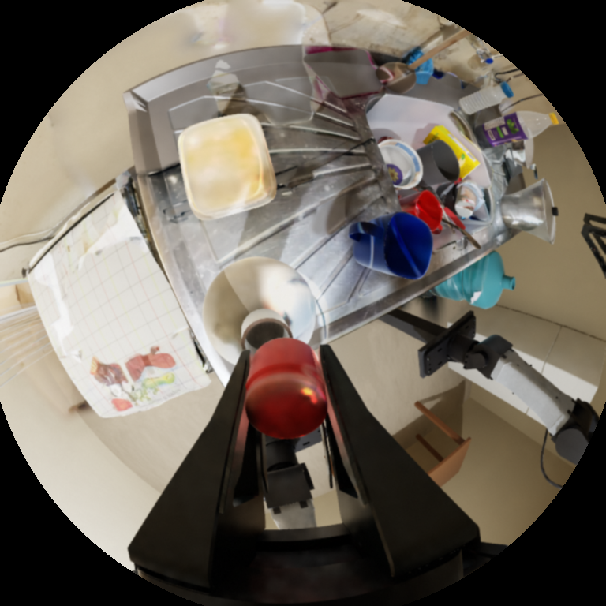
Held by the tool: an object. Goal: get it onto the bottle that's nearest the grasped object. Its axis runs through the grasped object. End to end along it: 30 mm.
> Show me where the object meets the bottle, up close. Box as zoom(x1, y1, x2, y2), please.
zoom(200, 290, 350, 440)
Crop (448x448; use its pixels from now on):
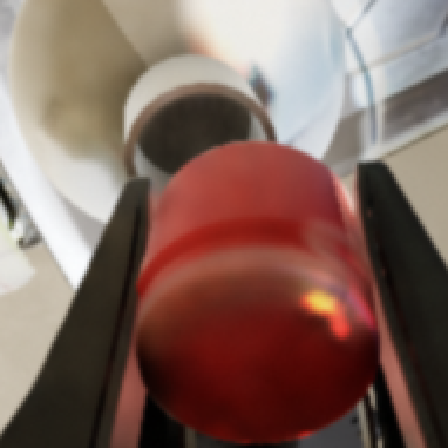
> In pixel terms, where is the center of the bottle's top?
(202, 157)
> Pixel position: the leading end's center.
(255, 228)
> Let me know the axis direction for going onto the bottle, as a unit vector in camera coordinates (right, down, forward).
[-0.26, -0.21, 0.94]
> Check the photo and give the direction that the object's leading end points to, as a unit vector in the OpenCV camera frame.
[-0.08, -0.24, 0.97]
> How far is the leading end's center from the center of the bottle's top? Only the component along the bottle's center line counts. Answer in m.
0.007 m
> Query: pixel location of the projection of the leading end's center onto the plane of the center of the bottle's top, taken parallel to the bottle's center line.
(246, 206)
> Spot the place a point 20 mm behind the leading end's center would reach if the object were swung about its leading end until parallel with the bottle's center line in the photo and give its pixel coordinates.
(289, 311)
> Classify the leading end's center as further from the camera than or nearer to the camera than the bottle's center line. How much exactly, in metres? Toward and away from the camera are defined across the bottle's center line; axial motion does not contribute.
0.010 m further
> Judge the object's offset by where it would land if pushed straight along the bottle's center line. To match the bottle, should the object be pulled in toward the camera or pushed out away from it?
Pulled in
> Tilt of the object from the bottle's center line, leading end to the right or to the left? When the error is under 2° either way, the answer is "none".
Right
